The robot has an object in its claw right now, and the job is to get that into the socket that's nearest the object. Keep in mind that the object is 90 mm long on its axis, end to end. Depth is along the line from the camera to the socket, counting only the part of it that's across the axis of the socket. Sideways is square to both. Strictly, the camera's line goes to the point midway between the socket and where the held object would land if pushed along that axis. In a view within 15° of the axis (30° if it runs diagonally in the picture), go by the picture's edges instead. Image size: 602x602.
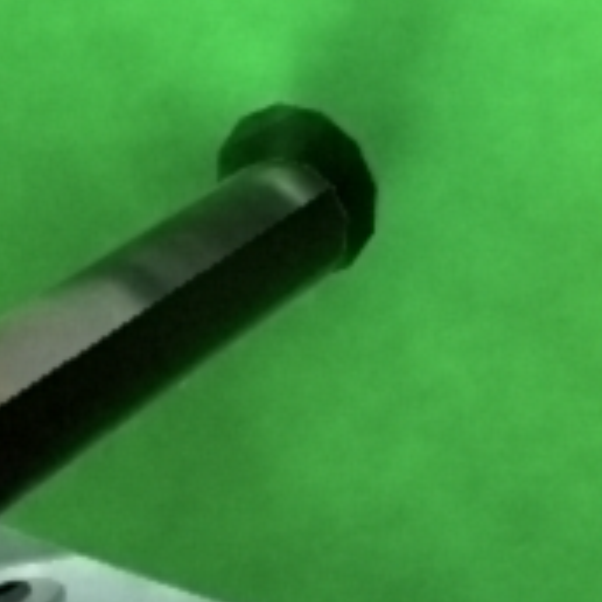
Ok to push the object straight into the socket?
No. Tilt the object's back end 2 degrees up in the image and 2 degrees farther from the camera, pivoting on its leading end. Move the object 1.6 mm up in the image. Then push it straight in.
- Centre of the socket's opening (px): (295, 191)
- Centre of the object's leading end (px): (296, 215)
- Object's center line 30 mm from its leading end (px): (89, 352)
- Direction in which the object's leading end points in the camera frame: [0.50, -0.16, 0.85]
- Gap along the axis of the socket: 1.2 mm
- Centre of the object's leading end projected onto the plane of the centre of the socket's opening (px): (304, 210)
